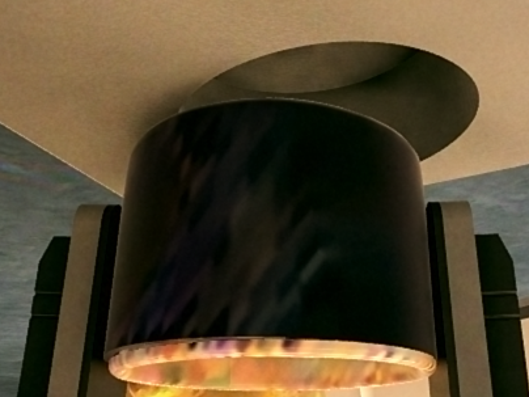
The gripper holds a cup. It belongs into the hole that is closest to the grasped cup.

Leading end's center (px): (272, 159)
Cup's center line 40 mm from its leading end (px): (268, 364)
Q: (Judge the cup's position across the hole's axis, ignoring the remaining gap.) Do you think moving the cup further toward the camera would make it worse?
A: No
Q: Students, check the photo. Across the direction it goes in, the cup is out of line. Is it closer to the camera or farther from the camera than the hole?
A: Farther
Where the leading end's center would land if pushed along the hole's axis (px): (271, 140)
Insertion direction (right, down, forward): [-0.09, -0.95, 0.30]
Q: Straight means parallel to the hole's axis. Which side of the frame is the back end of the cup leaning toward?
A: Left
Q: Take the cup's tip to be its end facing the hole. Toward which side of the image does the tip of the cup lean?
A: Right
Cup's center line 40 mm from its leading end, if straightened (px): (292, 363)
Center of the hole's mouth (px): (324, 130)
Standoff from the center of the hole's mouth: 4 mm
